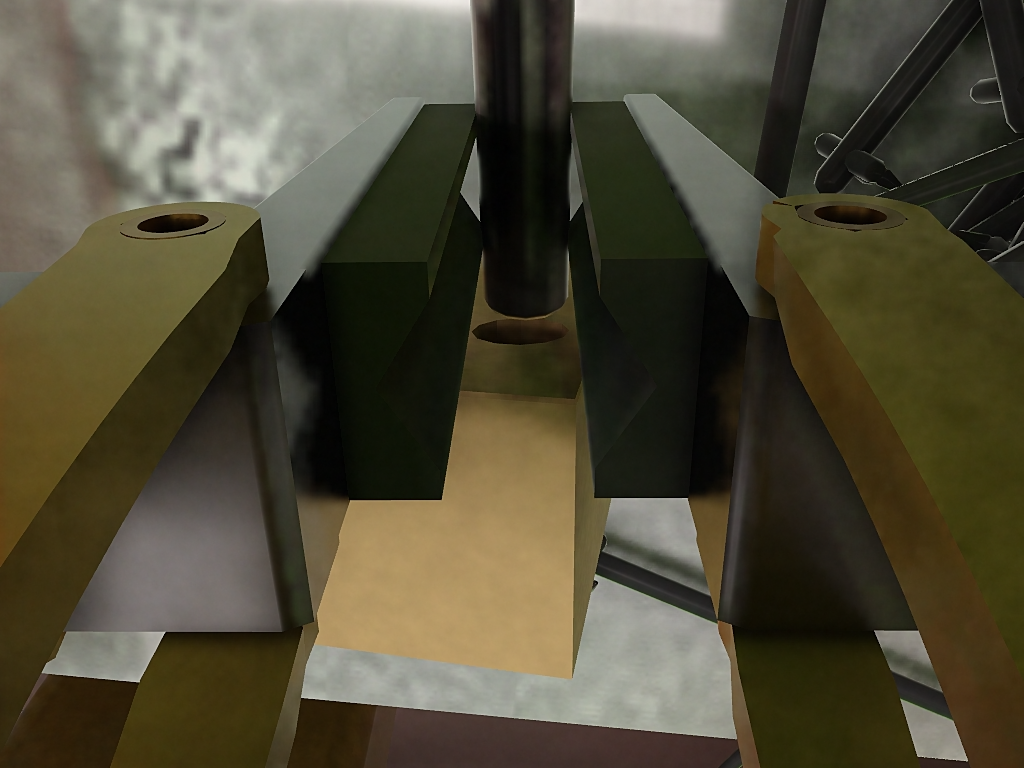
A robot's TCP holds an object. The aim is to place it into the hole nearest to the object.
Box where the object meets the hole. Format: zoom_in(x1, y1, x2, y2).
zoom_in(280, 0, 720, 440)
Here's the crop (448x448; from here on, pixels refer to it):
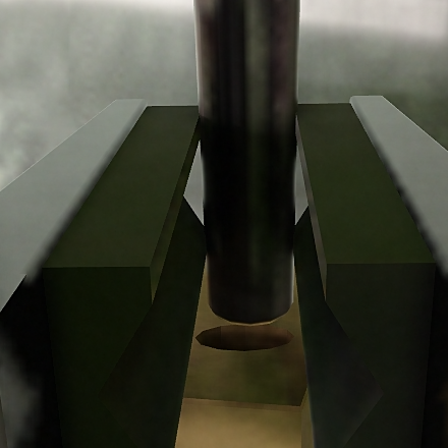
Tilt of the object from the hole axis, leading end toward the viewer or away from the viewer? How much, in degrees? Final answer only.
15° away
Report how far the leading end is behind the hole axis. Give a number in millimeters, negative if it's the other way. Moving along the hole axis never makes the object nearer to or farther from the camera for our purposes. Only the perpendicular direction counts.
2
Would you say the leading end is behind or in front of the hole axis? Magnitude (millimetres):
2 mm behind
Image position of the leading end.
(250, 310)
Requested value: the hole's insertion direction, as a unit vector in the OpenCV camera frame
[0.02, 0.91, 0.40]
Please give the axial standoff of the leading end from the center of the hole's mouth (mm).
4
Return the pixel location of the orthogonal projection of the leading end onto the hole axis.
(244, 314)
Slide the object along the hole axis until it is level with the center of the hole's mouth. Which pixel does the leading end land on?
(250, 332)
